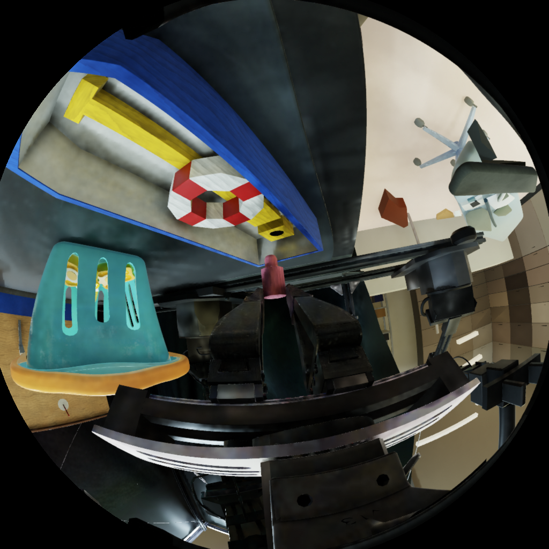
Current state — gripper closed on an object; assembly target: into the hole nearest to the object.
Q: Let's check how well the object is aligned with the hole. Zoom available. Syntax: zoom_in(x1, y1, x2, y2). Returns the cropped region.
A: zoom_in(220, 220, 320, 320)
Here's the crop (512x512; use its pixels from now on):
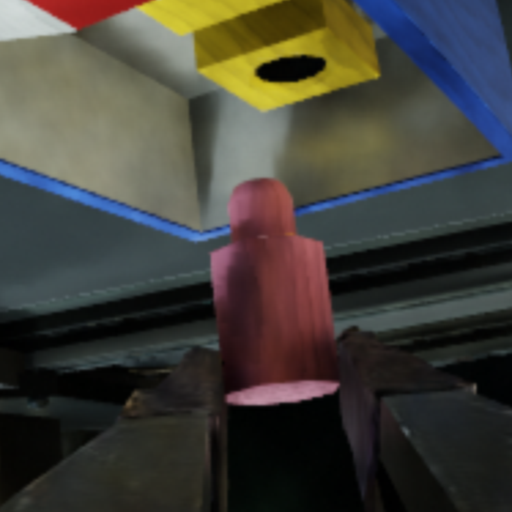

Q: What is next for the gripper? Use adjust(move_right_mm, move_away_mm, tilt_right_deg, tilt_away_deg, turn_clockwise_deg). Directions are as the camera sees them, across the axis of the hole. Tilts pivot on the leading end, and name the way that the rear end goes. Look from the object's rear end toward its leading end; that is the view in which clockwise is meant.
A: adjust(7.5, -5.5, 0, 3, 0)

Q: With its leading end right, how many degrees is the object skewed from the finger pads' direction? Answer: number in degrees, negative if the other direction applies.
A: -3
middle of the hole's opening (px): (291, 73)
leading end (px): (258, 186)
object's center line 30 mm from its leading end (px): (279, 374)
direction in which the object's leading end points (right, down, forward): [-0.11, -0.96, 0.27]
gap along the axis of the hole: 16.1 mm
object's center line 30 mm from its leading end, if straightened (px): (281, 375)
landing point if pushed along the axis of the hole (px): (246, 93)
